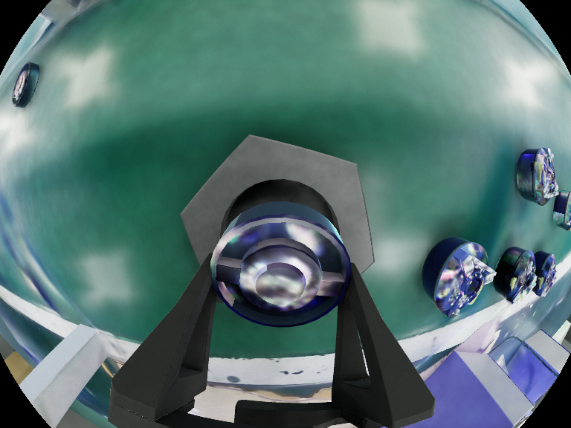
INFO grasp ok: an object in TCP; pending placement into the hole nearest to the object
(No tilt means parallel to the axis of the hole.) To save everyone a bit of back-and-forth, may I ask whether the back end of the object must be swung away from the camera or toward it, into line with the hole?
Toward
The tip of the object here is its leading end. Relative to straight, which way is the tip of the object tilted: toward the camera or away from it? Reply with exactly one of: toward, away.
toward
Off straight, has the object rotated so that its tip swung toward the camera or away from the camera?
Toward the camera
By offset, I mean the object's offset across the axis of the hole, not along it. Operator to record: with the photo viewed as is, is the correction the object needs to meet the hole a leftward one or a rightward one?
Leftward
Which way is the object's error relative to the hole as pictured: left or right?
Right
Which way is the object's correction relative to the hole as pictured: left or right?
Left
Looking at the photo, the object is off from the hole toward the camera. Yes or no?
No
